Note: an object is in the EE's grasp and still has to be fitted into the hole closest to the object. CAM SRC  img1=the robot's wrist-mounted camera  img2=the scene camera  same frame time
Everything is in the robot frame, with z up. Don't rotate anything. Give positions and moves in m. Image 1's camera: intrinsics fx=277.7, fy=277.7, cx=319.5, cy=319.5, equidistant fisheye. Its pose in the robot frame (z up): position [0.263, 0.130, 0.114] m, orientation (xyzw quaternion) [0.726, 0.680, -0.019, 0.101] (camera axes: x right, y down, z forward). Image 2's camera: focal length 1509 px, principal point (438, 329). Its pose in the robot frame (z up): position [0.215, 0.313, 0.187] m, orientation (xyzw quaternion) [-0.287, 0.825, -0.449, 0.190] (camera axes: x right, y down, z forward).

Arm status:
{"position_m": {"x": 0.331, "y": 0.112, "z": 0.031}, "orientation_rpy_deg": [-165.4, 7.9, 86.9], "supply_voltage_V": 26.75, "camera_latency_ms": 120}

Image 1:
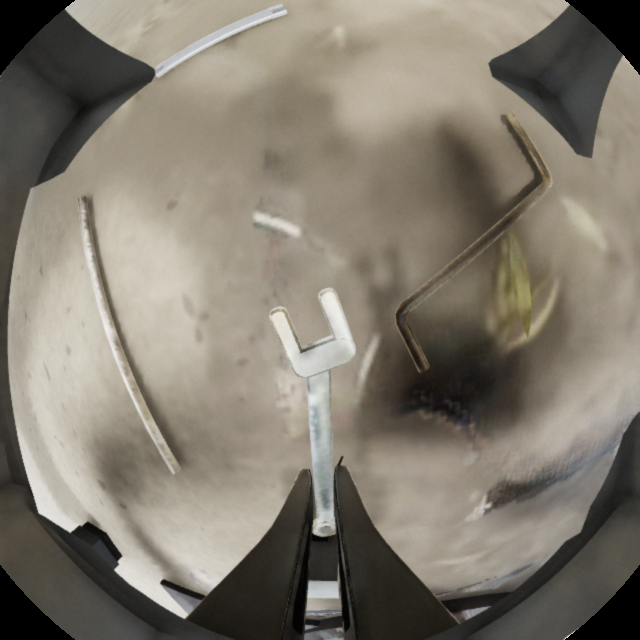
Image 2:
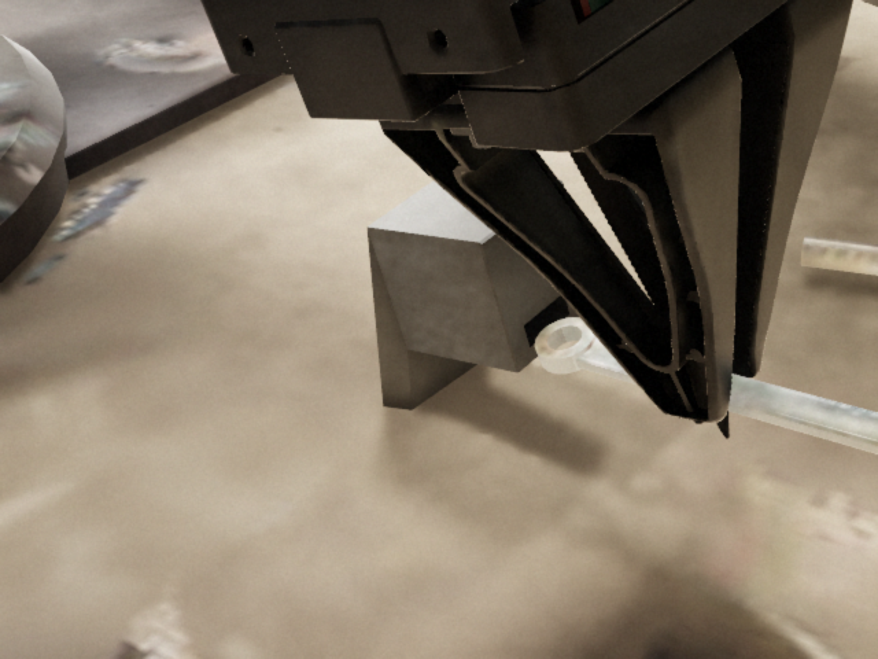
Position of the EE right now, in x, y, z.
{"x": 0.331, "y": 0.112, "z": 0.031}
